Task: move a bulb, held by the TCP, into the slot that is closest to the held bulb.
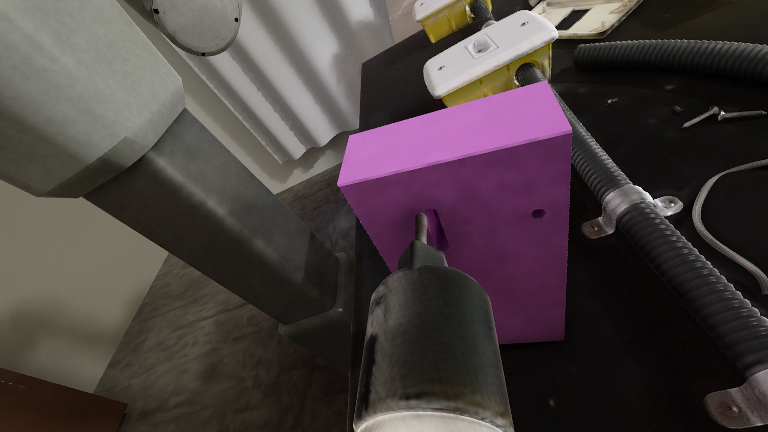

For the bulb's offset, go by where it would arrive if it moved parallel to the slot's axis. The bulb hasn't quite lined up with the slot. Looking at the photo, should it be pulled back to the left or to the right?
It should be pulled back to the right.
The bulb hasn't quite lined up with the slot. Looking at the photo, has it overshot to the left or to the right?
It has overshot to the left.
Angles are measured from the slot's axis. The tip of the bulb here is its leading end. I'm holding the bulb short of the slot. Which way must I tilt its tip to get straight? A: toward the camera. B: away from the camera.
A
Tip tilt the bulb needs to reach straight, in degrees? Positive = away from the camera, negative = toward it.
-8.4°
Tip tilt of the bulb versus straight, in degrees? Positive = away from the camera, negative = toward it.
+8.4°
